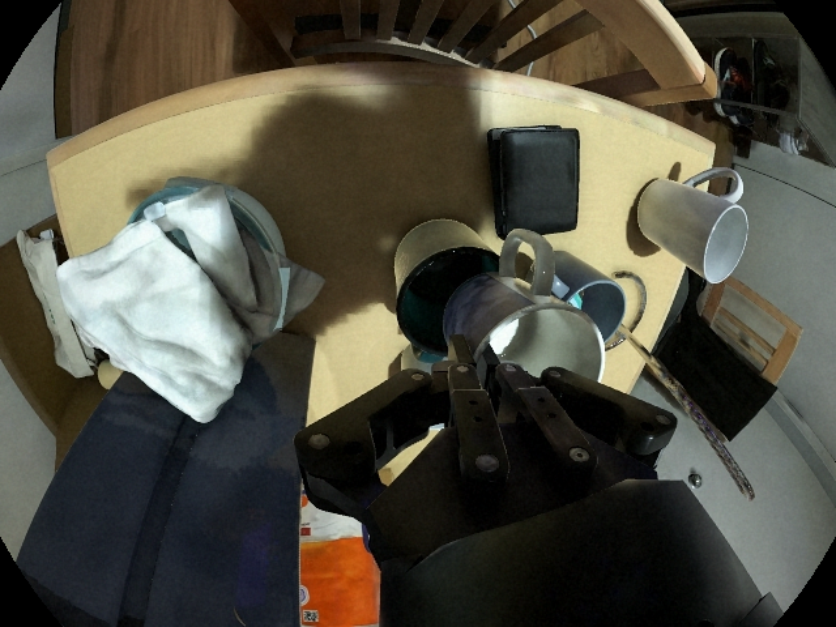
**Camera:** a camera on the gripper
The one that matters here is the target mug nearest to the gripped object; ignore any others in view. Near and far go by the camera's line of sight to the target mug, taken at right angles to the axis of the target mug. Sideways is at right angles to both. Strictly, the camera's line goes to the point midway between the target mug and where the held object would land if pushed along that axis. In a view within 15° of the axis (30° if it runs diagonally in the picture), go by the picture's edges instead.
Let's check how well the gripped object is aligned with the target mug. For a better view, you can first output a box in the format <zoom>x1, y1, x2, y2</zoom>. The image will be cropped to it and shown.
<zoom>350, 170, 610, 430</zoom>
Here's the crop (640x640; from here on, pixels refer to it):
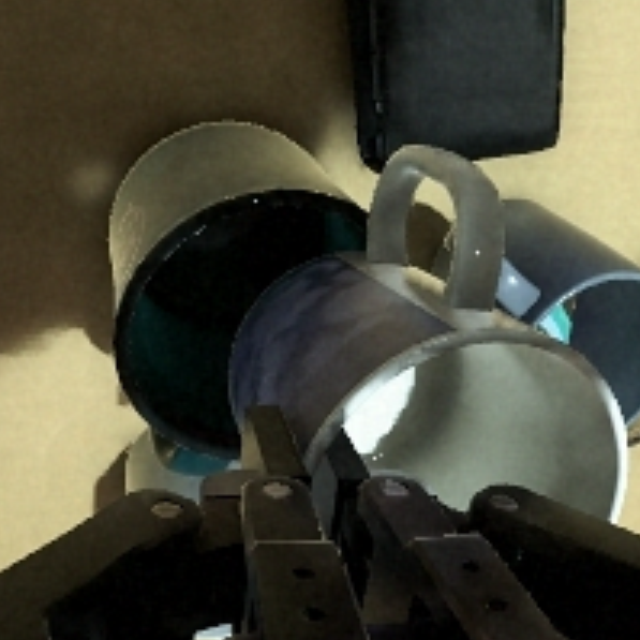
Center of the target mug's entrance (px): (274, 341)
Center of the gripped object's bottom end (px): (348, 372)
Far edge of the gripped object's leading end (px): (395, 466)
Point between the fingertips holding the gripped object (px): (283, 446)
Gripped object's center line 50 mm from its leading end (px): (403, 434)
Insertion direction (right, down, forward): [-0.12, -0.53, 0.84]
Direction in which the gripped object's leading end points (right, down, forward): [-0.07, -0.29, 0.96]
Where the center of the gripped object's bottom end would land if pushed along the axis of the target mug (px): (327, 334)
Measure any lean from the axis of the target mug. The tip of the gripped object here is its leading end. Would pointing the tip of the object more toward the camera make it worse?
No
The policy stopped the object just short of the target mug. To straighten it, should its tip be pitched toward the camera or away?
Its tip should be pitched toward the camera.
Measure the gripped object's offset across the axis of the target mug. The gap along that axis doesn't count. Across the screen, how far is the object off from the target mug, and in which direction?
16.7 mm to the right
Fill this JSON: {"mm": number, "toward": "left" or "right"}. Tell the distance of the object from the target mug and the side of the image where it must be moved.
{"mm": 16.7, "toward": "left"}
